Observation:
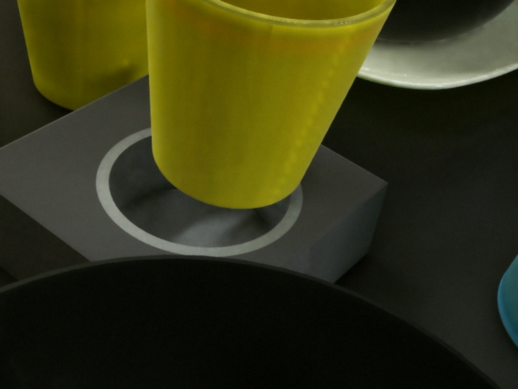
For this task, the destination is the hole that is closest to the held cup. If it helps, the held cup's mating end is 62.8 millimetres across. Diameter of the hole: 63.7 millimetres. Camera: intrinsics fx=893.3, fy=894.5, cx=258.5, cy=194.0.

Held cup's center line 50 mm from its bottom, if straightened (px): (245,35)
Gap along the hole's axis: 3.9 mm
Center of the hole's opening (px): (200,184)
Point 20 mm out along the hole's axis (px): (206,138)
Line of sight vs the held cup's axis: 50°
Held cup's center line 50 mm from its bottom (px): (254,41)
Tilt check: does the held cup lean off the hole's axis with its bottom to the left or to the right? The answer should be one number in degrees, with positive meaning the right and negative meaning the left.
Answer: -3
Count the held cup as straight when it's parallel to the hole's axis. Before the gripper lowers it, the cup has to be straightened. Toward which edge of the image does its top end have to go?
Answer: Left
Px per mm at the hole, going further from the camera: 1.8
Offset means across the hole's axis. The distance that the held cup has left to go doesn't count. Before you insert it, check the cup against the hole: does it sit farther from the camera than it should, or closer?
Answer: Farther
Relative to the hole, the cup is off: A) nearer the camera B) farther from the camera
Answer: B
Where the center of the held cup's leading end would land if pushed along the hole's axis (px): (227,165)
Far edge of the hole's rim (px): (208,131)
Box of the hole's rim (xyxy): [108, 129, 290, 247]
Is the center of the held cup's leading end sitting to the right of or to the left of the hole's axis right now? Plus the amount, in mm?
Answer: Right, 8.4 mm
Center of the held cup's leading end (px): (228,157)
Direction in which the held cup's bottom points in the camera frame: [-0.19, 0.72, 0.67]
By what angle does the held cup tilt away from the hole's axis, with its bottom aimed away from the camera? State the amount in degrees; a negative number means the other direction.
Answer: +3
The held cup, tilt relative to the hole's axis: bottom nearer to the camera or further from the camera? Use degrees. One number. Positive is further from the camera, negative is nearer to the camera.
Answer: +3
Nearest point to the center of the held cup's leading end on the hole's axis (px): (201,175)
